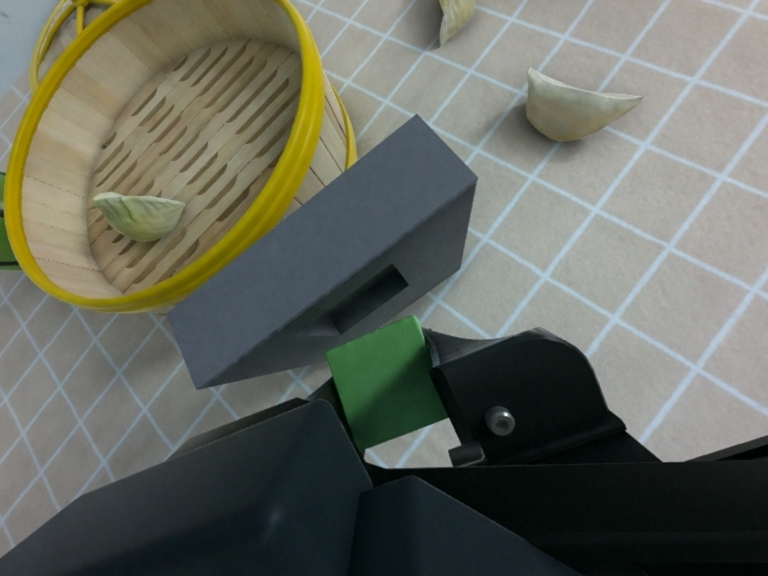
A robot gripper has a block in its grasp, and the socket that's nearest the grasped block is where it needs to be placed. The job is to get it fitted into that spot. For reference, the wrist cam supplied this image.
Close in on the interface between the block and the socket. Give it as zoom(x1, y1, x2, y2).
zoom(250, 180, 480, 410)
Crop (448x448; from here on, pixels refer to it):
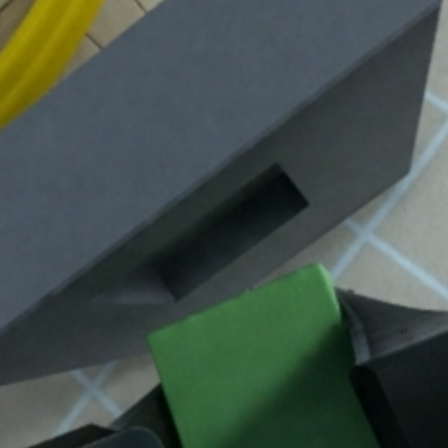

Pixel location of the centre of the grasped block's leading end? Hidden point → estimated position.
[247, 298]

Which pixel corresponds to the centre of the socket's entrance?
[216, 246]

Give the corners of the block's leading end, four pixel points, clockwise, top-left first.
[141, 335], [317, 260], [328, 270], [197, 325]

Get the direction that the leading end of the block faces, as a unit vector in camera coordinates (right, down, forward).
[-0.37, -0.90, 0.22]

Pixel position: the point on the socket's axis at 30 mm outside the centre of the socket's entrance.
[302, 379]

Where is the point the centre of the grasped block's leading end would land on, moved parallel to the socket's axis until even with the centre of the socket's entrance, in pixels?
[220, 256]

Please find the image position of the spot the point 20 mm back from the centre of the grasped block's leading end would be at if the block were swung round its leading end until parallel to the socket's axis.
[302, 382]

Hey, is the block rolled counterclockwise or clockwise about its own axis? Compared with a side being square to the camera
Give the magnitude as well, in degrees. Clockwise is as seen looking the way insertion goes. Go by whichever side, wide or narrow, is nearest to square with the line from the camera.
11.2 degrees counterclockwise

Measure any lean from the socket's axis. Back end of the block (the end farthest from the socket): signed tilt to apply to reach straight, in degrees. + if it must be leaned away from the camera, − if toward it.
-4.1°

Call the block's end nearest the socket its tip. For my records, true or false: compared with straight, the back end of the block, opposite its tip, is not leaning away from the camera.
False

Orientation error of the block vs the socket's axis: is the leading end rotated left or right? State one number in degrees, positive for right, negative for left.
11.7

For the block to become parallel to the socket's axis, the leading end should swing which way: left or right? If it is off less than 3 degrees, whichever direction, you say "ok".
Left

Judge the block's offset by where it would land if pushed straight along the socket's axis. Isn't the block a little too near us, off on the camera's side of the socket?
No

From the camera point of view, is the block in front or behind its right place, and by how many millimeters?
Behind, 9.0 mm

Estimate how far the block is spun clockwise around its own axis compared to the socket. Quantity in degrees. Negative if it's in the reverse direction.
2.3
